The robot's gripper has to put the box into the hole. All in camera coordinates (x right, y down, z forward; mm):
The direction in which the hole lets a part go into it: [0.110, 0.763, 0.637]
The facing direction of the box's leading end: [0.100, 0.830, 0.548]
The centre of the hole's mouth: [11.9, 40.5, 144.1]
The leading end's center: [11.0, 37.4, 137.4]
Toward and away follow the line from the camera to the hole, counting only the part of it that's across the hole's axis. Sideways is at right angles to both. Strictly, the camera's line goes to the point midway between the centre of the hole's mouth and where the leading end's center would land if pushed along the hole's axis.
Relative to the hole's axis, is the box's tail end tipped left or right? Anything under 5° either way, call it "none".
none
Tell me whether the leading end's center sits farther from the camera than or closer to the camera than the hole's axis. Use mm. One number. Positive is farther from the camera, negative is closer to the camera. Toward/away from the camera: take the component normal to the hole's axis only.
-3
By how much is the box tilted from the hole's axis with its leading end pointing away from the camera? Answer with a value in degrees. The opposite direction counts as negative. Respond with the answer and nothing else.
-6
